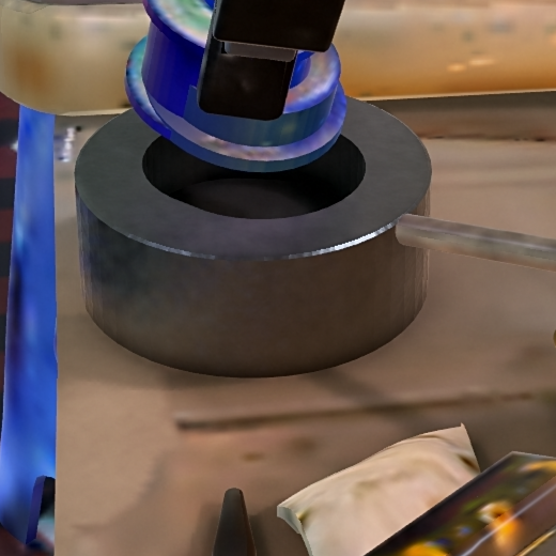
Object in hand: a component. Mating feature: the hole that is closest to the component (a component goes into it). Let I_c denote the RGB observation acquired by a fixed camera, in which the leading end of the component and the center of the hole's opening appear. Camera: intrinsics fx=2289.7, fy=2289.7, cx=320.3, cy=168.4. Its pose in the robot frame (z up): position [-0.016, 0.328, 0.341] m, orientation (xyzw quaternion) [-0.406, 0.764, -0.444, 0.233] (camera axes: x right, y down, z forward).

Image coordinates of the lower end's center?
x=233, y=99

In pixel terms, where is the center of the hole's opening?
x=253, y=164

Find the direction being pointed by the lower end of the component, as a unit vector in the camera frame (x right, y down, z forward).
[-0.22, 0.72, 0.65]

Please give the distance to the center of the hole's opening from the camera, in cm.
61.4 cm

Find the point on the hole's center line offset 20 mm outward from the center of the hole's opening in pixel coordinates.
x=252, y=98

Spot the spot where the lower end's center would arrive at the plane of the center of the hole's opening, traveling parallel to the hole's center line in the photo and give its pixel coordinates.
x=234, y=163

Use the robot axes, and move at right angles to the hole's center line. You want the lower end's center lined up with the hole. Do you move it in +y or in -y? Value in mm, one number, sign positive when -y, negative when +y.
3.9

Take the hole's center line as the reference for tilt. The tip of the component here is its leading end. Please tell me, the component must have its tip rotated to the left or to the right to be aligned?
To the right.

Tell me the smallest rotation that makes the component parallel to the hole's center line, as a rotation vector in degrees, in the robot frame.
[-4, 17, 0]

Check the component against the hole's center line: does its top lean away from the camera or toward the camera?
toward

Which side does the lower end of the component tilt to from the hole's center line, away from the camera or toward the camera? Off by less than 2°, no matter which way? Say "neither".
away

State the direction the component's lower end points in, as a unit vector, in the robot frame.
[0.29, 0.06, -0.95]

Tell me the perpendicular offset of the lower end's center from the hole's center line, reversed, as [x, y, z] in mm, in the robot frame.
[-3.3, -3.9, 0.0]
